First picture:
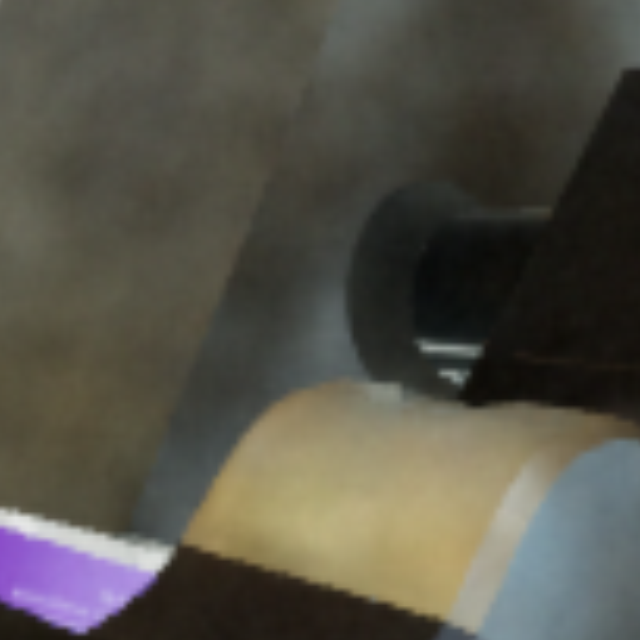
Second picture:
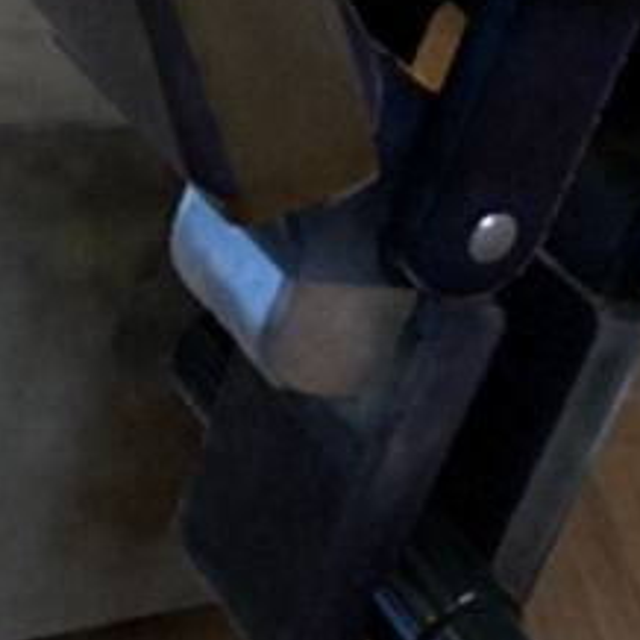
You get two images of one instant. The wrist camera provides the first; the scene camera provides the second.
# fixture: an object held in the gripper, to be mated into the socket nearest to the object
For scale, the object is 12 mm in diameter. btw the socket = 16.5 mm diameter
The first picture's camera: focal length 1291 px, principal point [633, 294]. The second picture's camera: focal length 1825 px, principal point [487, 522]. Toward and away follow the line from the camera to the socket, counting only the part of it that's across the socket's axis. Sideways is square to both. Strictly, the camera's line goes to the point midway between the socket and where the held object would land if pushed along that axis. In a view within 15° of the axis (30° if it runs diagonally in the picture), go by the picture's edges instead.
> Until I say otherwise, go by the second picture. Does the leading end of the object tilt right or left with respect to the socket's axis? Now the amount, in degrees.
1 degree left

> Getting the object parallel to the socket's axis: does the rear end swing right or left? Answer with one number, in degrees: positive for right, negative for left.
-1
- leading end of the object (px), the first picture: [470, 297]
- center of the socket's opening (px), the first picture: [433, 293]
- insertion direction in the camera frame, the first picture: [-0.81, -0.03, 0.58]
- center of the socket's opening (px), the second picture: [190, 328]
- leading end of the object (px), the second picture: [225, 349]
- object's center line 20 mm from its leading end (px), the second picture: [324, 471]
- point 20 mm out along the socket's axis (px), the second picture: [282, 448]
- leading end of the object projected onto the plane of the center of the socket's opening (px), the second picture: [203, 320]
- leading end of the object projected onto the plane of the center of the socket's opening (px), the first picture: [418, 295]

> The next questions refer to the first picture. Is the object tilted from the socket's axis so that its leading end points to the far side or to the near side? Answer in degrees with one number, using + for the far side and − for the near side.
+1

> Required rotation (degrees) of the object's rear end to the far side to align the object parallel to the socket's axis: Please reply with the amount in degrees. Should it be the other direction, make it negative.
+1

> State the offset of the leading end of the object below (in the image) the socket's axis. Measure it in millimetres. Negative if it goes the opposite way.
+0.2

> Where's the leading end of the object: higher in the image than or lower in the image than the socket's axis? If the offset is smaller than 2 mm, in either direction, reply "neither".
neither
